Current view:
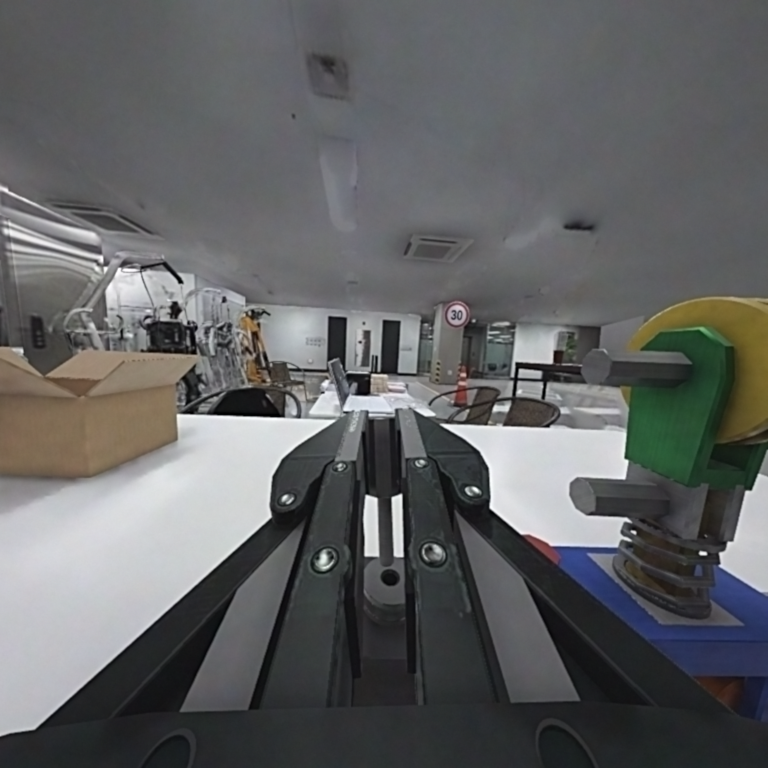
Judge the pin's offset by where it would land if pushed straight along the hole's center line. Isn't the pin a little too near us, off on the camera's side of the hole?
Yes
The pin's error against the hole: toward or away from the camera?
Toward
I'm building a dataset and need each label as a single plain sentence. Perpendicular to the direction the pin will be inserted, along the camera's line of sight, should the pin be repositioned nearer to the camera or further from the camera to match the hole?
It should be repositioned further from the camera.
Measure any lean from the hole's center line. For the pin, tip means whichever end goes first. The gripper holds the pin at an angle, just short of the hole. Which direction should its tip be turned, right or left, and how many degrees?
Left, 6 degrees
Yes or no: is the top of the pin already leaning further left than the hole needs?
yes
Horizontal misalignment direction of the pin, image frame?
left
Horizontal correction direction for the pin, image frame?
right
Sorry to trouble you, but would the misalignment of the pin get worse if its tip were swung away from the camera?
No
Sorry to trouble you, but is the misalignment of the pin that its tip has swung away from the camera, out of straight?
No
